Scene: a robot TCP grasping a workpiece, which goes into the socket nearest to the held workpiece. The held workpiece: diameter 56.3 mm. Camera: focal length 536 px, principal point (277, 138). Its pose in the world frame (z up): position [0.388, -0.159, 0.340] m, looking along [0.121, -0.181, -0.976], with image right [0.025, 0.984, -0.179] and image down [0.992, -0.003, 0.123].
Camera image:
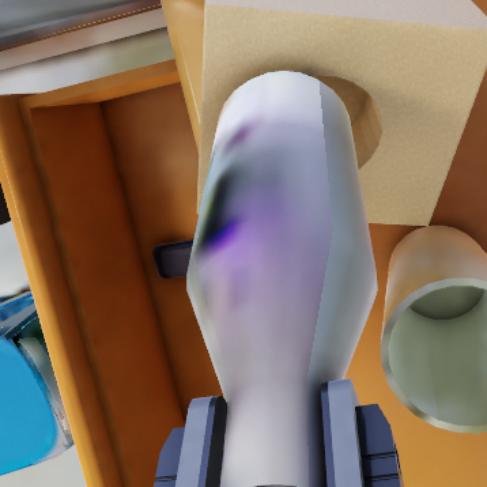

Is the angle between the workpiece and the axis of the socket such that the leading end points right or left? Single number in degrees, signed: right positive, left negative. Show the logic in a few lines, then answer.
Leading end at (284, 122)
50 mm back along its center line: (283, 196)
If it were straight, that would be at (292, 196)
The difference has a component of 9.0 px left
At about 2.75 px/mm, that's 9.0 / 2.75 = 3.3 mm
Its tail end leans asin(3.3 / 50) = 4° that way, so its leading end points right
Final answer: 4
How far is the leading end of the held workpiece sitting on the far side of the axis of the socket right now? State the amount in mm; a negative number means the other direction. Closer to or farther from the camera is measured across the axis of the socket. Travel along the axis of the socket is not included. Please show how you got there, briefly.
Leading end at (284, 122), socket at (317, 134)
Gap along the axis ≈ 5.2 mm
Pushed straight in, it lands at (283, 116)
Its miss has a component of 22.7 px towards the camera
Scale that way ≈ 1.84 px/mm
Offset = 22.7 / 1.84 = 12.3 mm
Final answer: -12.3
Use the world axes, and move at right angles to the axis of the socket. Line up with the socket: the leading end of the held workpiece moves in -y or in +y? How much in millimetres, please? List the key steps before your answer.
Move right ≈ 13.7 mm, along [-0.13, 0.98, -0.15]
Move away from the camera ≈ 12.3 mm, along [0.88, 0.04, -0.48]
y: 13.7 × 0.98 + 12.3 × 0.04 = 13.9 mm
Final answer: +y, 13.9 mm
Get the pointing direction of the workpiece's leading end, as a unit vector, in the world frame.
[-0.46, -0.13, -0.88]
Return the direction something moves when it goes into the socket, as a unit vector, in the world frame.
[-0.46, -0.19, -0.86]
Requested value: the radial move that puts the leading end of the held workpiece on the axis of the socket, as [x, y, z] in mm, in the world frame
[9.1, 13.9, -8.0]
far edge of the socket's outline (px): (323, 184)
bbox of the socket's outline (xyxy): [251, 75, 382, 185]
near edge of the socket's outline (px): (309, 76)
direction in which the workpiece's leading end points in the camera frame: [0.02, -0.57, 0.82]
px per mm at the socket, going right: 2.2
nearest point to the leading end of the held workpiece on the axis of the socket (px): (318, 140)
